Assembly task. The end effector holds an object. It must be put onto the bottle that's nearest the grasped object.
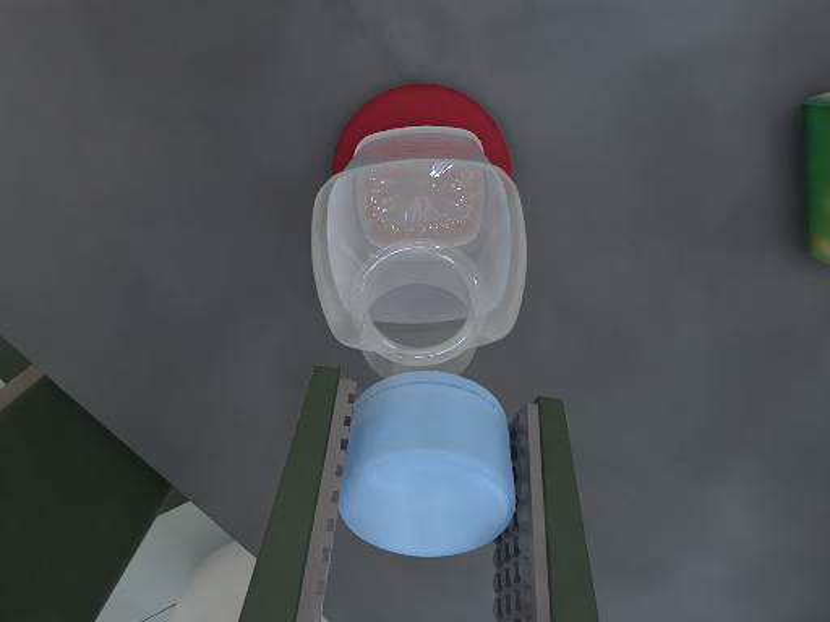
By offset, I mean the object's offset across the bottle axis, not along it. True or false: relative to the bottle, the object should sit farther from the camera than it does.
False

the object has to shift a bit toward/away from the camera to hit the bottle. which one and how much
toward, 13 mm

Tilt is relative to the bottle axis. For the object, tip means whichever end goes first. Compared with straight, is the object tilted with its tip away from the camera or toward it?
It's tilted with its tip toward the camera.

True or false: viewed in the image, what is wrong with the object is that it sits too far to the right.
True

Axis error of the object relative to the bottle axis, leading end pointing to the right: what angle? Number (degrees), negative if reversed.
+1

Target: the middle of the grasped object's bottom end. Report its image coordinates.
[427, 427]

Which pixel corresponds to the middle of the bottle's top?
[418, 306]

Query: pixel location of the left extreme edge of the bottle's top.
[348, 306]

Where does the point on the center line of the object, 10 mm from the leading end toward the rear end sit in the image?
[426, 469]

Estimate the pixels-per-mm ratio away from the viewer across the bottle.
3.8

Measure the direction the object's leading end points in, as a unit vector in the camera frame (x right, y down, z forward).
[0.03, -0.60, 0.80]

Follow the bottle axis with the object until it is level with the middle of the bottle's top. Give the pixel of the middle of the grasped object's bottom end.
[426, 354]
